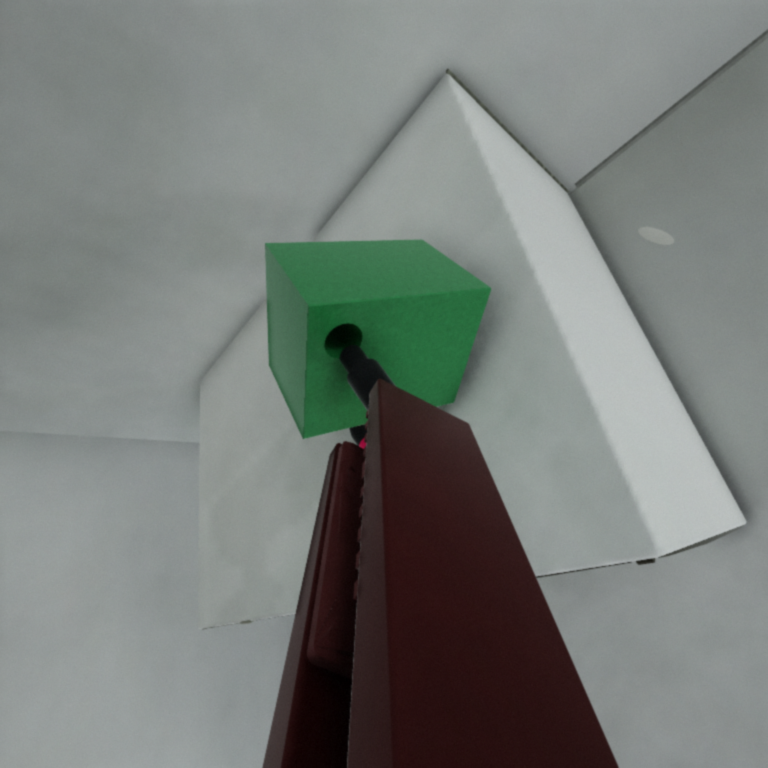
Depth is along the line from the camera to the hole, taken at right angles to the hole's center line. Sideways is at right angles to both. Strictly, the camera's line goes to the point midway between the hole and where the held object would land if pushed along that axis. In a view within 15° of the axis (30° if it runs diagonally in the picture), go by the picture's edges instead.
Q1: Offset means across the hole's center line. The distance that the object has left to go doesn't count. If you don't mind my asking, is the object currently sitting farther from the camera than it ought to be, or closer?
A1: farther

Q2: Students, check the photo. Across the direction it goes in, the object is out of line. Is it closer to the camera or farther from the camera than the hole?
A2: Farther

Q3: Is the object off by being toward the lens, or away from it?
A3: Away from the lens, 3.9 mm.
